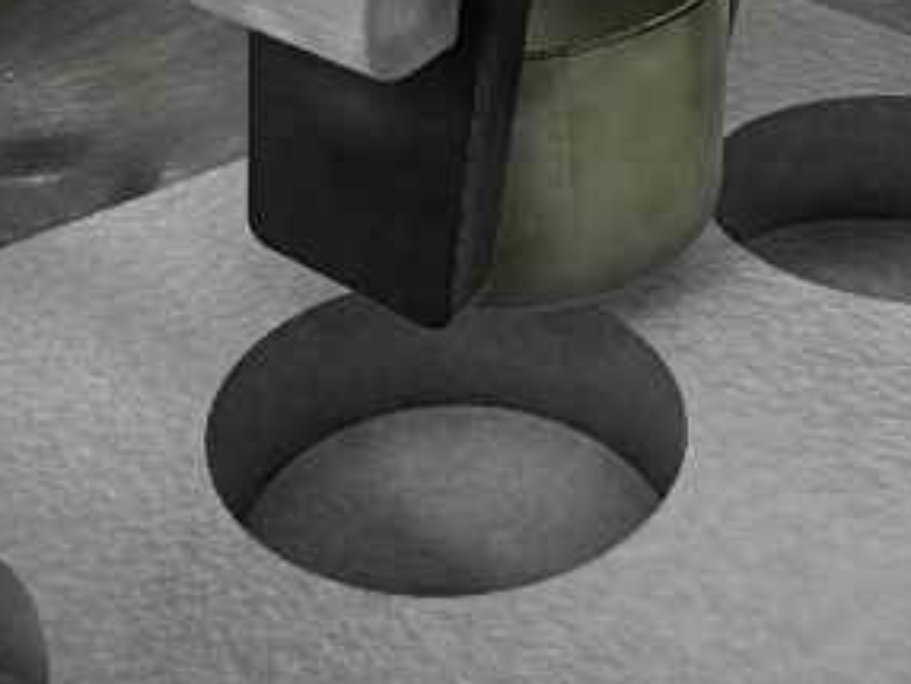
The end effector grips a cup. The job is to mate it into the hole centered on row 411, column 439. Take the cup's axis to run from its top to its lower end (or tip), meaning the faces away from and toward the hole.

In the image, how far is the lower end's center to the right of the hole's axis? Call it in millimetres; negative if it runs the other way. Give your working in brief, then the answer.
Lower end at (514, 217), hole at (439, 411)
Gap along the axis ≈ 4.2 mm
Pushed straight in, it lands at (515, 251)
Its miss has a component of 87.2 px to the right
Scale that way ≈ 10.54 px/mm
Offset = 87.2 / 10.54 = 8.3 mm
Final answer: +8.3
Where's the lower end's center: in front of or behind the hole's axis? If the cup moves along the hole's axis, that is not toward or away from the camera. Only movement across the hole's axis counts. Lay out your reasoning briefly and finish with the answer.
Lower end at (514, 217), hole at (439, 411)
Gap along the axis ≈ 4.2 mm
Pushed straight in, it lands at (515, 251)
Its miss has a component of 155.5 px away from the viewer
Scale that way ≈ 6.3 px/mm
Offset = 155.5 / 6.3 = 24.7 mm
Final answer: behind
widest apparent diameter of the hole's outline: 481 px
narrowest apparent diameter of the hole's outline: 320 px
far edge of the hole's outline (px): (436, 276)
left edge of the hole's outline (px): (207, 420)
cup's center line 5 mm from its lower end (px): (510, 175)
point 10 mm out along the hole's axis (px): (430, 320)
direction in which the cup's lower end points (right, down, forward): [0.15, 0.87, 0.48]
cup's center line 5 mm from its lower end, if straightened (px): (511, 175)
